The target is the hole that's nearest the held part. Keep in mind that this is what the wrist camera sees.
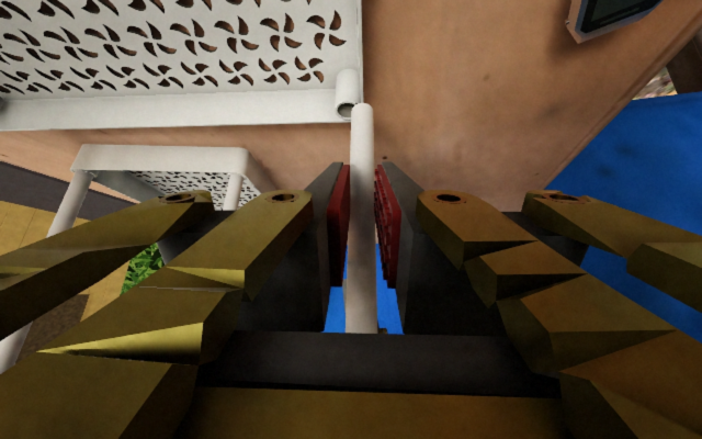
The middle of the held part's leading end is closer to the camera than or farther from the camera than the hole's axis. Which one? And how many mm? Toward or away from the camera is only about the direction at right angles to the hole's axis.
Closer, 9 mm
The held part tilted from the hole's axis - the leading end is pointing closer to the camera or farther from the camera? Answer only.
Farther
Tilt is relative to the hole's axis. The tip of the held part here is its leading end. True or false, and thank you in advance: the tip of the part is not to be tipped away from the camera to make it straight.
True
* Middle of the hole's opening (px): [347, 111]
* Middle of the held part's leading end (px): [362, 111]
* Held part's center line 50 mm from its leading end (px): [361, 189]
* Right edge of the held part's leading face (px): [373, 111]
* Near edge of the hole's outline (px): [347, 103]
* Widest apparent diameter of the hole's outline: 20 px
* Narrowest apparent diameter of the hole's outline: 15 px
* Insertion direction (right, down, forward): [0.02, -0.95, 0.30]
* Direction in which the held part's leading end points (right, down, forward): [0.02, -0.92, 0.39]
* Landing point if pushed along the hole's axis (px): [362, 99]
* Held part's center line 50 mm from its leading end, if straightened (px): [361, 193]
